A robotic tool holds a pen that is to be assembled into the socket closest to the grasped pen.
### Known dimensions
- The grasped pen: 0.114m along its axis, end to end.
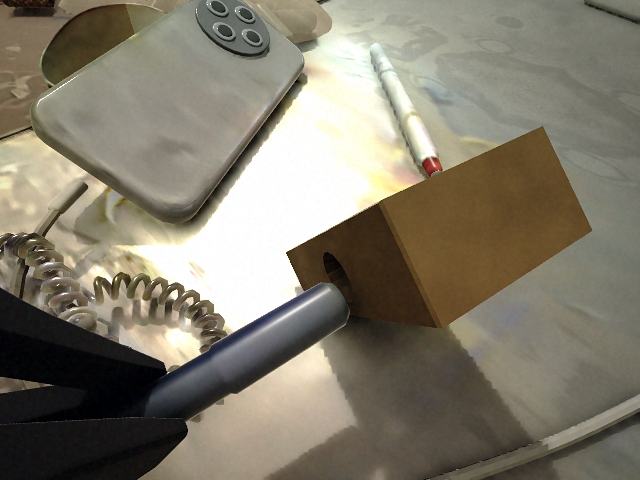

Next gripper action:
Tilt the pen's tail end 2° toward the top of the picture and 3° toward the viewer, pivoting on its leading end. Move the pen 5.6 mm toward the top of the picture. Then guide it straight in.
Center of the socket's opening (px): [337, 277]
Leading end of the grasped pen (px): [340, 299]
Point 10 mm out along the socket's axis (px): [306, 293]
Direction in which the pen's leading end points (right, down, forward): [0.85, -0.45, 0.28]
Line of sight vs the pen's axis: 75°
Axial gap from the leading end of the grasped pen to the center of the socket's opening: 2.5 mm
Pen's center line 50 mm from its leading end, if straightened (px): [156, 399]
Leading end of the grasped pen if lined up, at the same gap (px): [329, 281]
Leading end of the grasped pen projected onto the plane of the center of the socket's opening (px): [347, 295]
